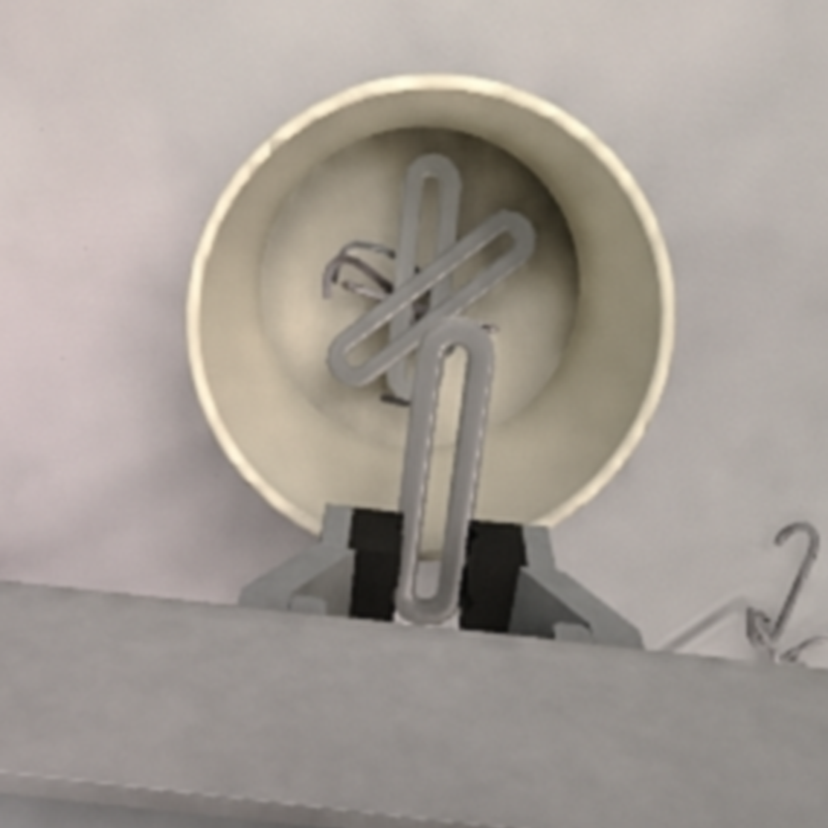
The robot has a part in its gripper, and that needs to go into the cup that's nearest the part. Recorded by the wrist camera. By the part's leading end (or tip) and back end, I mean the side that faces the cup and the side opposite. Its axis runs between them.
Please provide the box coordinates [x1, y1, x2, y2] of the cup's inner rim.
[199, 89, 663, 549]
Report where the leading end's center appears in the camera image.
(439, 474)
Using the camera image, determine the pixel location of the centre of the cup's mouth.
(427, 332)
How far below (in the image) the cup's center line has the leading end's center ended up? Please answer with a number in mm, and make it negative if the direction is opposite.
24
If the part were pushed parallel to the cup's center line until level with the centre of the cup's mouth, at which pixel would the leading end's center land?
(436, 451)
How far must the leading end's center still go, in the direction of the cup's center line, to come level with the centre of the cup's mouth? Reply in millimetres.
Can't tell exactly when looking along the axis: roughly 5 to 27 mm. A look from the side would settle it.
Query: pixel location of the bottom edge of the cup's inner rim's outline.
(422, 551)
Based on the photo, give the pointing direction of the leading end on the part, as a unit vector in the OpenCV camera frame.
[0.05, -0.29, 0.96]
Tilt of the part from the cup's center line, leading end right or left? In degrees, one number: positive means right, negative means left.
1
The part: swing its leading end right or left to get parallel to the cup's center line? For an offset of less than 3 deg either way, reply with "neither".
neither
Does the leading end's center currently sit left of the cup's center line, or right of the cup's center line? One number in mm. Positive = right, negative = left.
2
